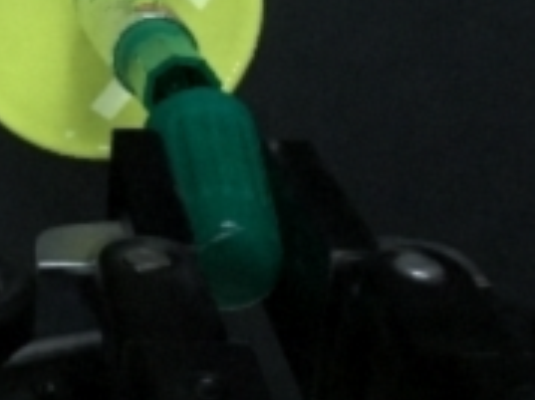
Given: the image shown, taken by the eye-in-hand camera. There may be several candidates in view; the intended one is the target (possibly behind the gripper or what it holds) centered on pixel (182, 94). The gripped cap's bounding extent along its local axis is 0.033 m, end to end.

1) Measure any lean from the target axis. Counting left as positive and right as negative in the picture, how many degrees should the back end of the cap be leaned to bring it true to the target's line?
-2°
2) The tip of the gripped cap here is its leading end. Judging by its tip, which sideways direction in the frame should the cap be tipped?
Left
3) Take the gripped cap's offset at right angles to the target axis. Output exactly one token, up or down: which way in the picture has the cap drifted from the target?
down
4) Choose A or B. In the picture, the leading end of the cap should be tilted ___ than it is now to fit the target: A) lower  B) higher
A
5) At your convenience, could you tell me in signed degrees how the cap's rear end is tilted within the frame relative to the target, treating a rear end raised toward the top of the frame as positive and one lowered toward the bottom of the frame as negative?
-19°
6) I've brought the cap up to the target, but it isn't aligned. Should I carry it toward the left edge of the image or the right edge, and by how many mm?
The left edge, 1 mm
